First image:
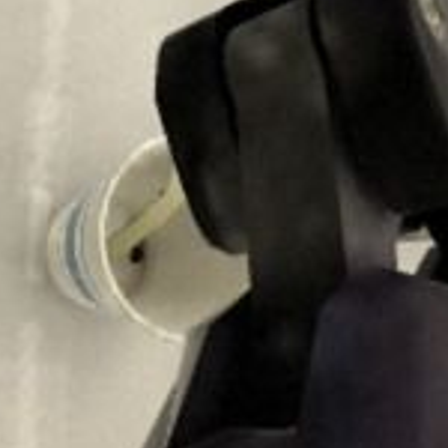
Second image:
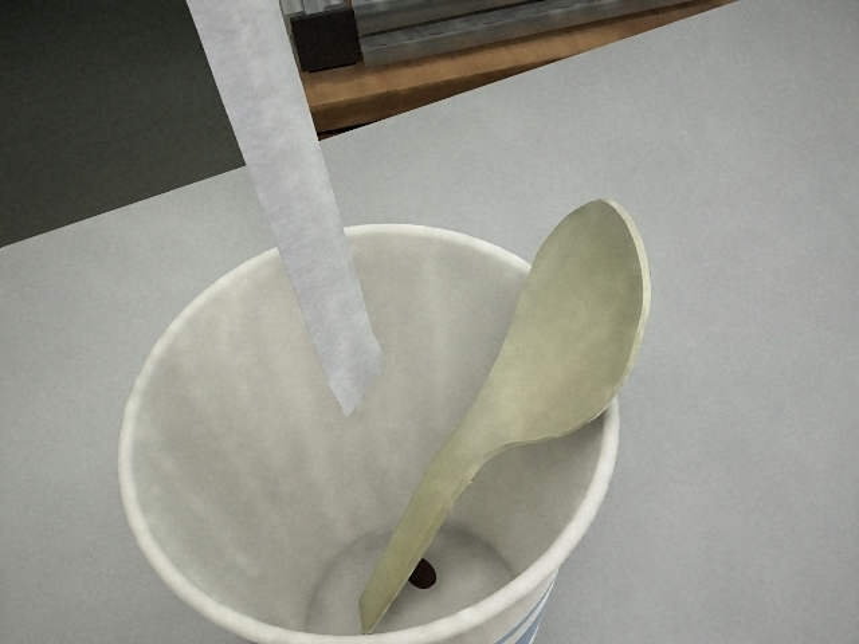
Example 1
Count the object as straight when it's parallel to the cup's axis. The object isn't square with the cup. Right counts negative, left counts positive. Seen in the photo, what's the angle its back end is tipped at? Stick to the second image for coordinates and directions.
3°
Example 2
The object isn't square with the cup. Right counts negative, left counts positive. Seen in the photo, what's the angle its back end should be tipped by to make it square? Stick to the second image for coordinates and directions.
-3°
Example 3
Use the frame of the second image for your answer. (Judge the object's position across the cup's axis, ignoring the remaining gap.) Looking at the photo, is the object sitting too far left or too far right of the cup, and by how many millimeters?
Too far right, 1 mm
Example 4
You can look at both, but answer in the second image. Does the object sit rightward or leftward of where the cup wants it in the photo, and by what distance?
Rightward, 1 mm
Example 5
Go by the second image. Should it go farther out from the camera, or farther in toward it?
Farther in toward the camera, 1 mm.
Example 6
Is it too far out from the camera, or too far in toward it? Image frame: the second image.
Too far out from the camera, 1 mm.
